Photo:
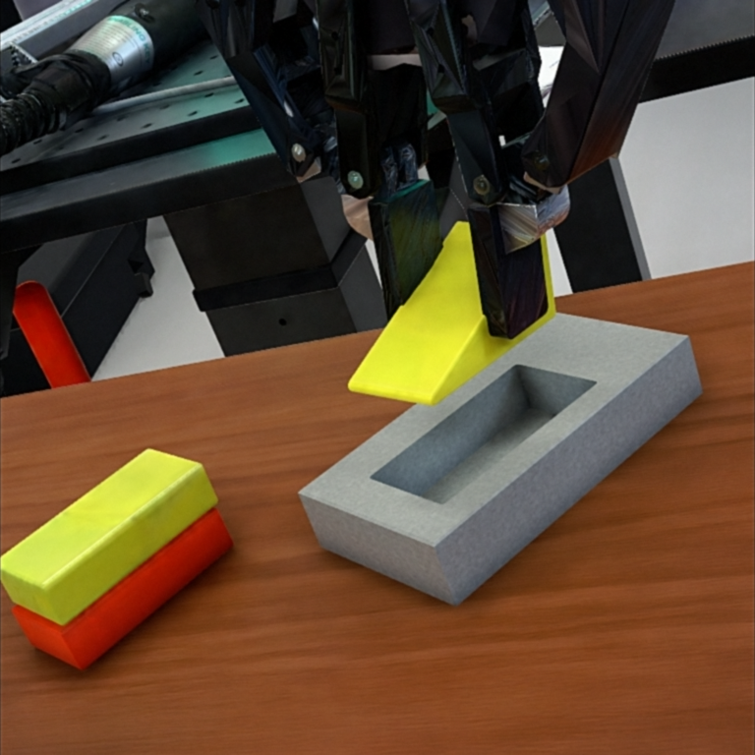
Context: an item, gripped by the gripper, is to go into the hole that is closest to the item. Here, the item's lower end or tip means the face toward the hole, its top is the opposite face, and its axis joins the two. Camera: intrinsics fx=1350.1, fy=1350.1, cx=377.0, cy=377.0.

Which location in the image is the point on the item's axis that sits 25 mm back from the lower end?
(441, 268)

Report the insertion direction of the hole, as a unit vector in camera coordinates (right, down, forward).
[0.31, 0.84, 0.44]

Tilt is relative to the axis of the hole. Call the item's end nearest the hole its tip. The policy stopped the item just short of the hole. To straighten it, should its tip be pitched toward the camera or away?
Its tip should be pitched away from the camera.

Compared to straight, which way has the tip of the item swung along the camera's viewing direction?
Toward the camera

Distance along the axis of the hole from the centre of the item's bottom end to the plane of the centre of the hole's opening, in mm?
26 mm

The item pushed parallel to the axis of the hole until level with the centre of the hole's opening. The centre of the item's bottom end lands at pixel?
(481, 430)

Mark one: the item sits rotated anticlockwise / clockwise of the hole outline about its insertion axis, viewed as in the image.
anticlockwise

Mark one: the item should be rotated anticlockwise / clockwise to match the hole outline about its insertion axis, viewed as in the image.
clockwise

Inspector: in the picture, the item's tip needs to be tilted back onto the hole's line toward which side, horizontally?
Right

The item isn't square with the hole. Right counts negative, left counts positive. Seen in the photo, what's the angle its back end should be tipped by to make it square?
8°

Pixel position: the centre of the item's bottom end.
(455, 353)

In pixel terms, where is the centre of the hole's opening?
(483, 429)

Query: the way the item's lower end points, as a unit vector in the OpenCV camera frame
[0.18, 0.89, 0.41]

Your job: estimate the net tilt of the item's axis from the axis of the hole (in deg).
9°
